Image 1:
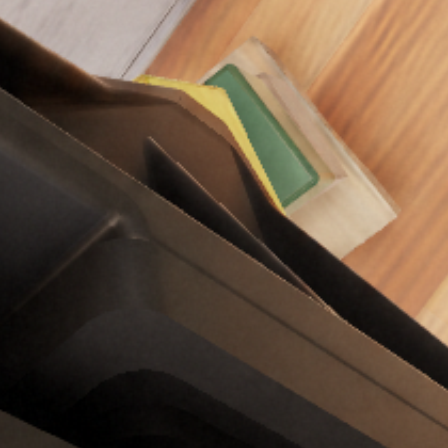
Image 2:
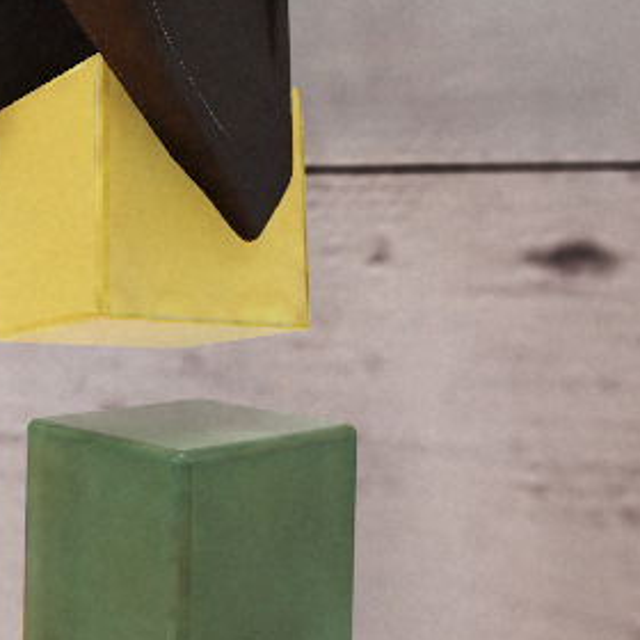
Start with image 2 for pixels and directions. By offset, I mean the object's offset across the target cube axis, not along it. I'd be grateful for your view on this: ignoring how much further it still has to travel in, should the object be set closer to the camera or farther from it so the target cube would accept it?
closer
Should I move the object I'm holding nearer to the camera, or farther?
I should move it nearer.
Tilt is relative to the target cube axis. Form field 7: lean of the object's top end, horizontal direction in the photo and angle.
Left, 1.8°
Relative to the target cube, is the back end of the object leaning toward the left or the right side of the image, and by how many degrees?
Toward the left side, 1.8 degrees
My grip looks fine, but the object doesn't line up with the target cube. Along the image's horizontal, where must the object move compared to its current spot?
To the right of it.
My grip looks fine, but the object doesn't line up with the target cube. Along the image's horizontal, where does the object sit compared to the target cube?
To the left of it.
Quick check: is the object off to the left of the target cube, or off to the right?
It's off to the left.
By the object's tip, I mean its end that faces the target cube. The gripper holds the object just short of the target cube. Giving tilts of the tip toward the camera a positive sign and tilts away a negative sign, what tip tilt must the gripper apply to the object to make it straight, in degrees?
-11.1°
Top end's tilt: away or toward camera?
away
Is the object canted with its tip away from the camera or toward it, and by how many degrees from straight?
Tip toward the camera, 11.1°
